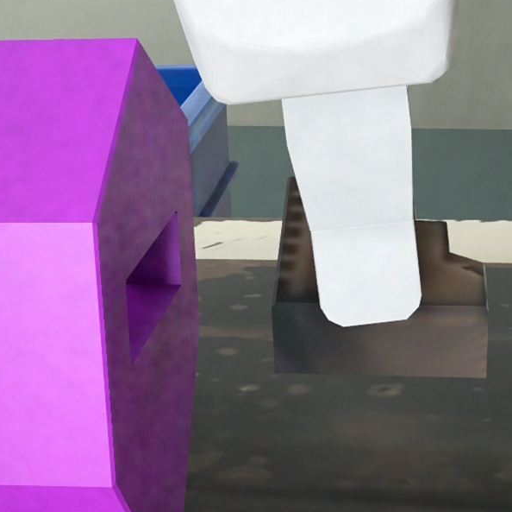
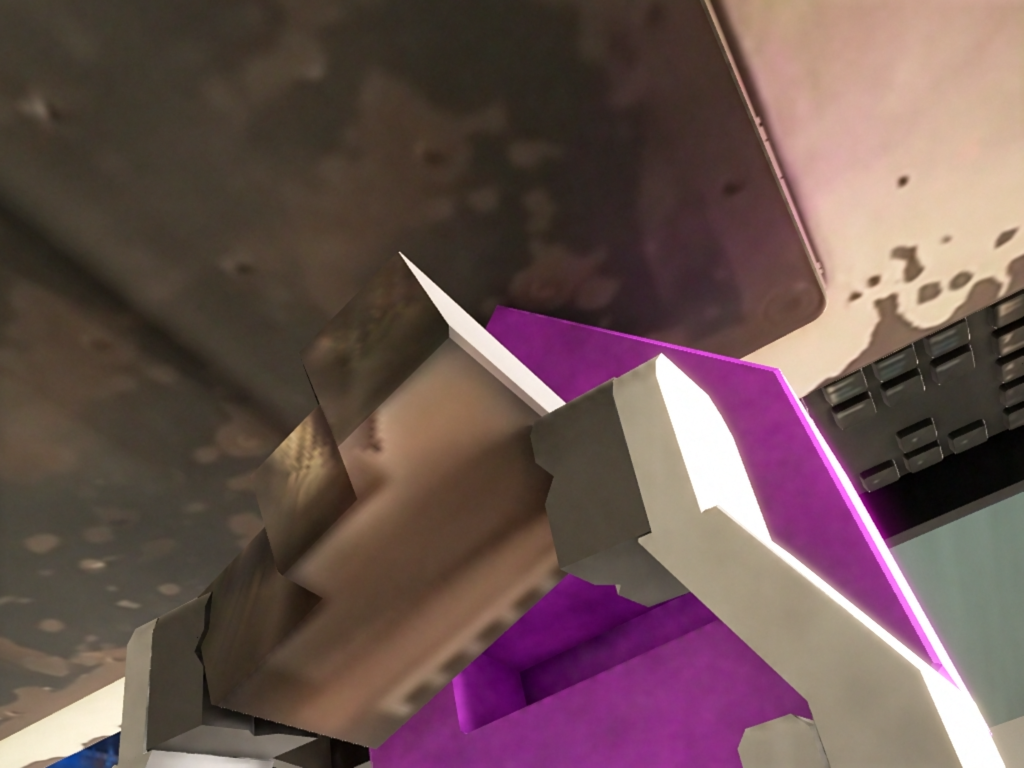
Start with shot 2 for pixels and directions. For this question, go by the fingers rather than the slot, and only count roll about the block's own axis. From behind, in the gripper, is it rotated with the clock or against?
against
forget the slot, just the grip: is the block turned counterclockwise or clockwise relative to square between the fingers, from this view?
counterclockwise
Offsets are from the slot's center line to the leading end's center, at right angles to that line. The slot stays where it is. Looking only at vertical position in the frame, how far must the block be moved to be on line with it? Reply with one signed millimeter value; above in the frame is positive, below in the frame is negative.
+3 mm
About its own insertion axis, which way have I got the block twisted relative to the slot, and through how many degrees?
Counterclockwise, through 16 degrees.
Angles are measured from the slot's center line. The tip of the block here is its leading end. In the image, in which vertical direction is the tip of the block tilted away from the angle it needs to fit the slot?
Up
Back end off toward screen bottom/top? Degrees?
Toward screen bottom, 2°
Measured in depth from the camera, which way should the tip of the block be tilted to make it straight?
Away from the camera
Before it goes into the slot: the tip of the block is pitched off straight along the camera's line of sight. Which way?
Toward the lens
